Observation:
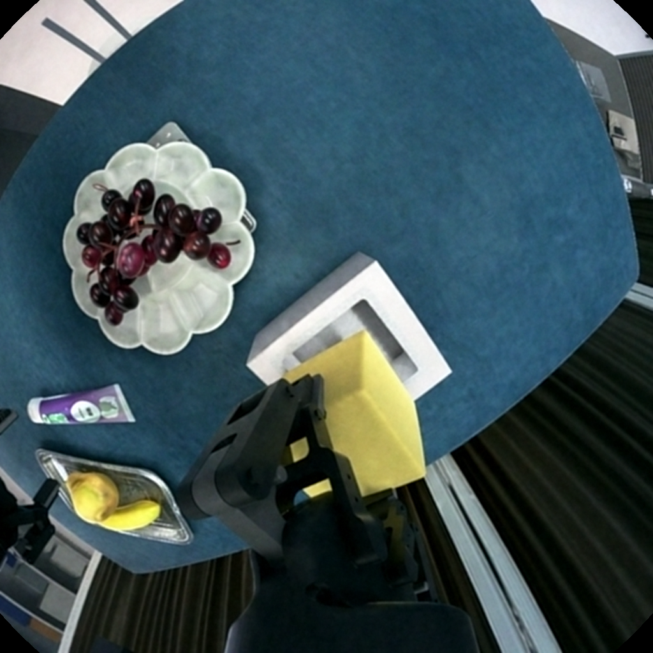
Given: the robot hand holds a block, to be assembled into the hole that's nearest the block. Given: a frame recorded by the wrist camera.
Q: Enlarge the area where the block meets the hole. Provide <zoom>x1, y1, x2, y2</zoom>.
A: <zoom>240, 250, 480, 490</zoom>
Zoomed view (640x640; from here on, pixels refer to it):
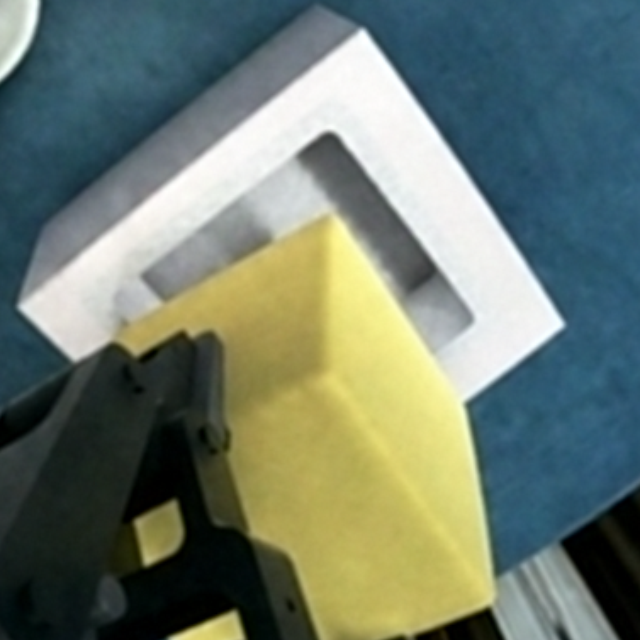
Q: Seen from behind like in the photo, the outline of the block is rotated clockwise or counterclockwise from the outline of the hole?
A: clockwise
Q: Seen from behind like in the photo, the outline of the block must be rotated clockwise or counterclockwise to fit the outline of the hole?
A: counterclockwise
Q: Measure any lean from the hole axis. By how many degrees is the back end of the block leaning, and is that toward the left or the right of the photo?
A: 13°, toward the left.
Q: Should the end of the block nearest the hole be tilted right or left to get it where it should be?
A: left
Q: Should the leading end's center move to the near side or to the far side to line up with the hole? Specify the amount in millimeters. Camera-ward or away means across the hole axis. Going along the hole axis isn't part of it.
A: Near side, 10.5 mm
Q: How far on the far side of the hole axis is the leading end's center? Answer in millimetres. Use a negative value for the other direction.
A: 10.5
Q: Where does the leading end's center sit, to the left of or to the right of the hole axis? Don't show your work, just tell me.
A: Left
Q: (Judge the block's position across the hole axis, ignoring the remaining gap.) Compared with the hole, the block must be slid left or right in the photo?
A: Right
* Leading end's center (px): x=290, y=372
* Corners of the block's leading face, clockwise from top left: x=111, y=331, x=332, y=205, x=466, y=408, x=256, y=502
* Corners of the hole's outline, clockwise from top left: x=105, y=300, x=330, y=123, x=478, y=320, x=275, y=466
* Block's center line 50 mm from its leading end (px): x=272, y=500
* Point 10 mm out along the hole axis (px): x=308, y=330
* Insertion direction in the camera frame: [-0.09, -0.34, 0.93]
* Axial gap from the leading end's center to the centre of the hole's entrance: 10.4 mm
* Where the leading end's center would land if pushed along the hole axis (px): x=284, y=353
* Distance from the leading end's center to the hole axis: 13.3 mm
